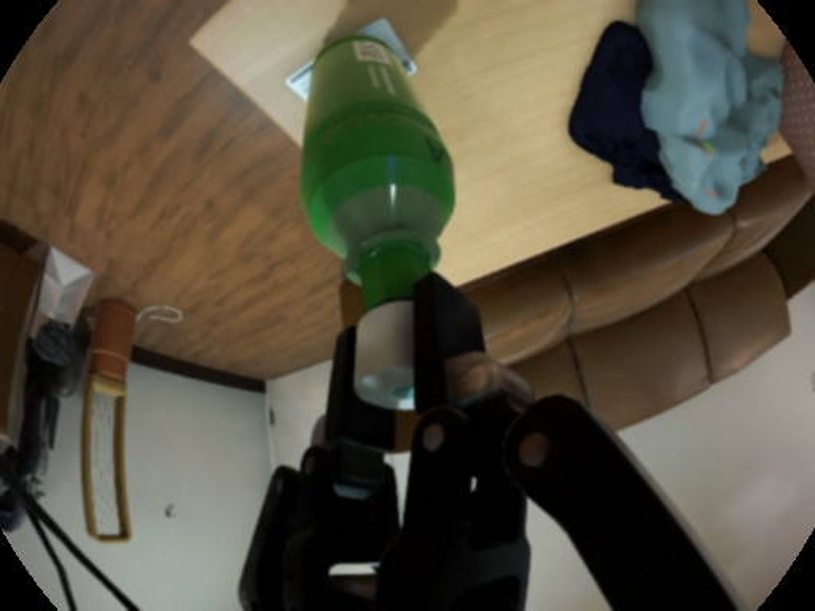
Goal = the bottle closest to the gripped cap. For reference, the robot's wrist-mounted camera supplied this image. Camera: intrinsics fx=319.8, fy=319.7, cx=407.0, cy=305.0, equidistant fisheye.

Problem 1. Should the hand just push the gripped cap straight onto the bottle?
Not yet. Swing the gripped cap's rear end 7 degrees right and 12 degrees away from the camera, pivoting on its leading end. Then slide it straight on.
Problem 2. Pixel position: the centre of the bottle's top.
(403, 312)
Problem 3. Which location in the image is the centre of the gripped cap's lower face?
(406, 330)
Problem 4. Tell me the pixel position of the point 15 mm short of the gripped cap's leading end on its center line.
(408, 374)
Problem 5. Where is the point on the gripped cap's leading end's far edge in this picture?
(410, 354)
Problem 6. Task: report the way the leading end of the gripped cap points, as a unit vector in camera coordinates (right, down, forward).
[-0.04, -0.78, 0.62]
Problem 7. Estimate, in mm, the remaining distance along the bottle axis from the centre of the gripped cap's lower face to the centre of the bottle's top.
6.1 mm
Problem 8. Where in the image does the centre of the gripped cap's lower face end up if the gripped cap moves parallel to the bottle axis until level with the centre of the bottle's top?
(402, 312)
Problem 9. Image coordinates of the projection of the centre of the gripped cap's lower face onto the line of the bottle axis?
(406, 330)
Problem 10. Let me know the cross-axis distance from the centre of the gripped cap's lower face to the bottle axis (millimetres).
0.3
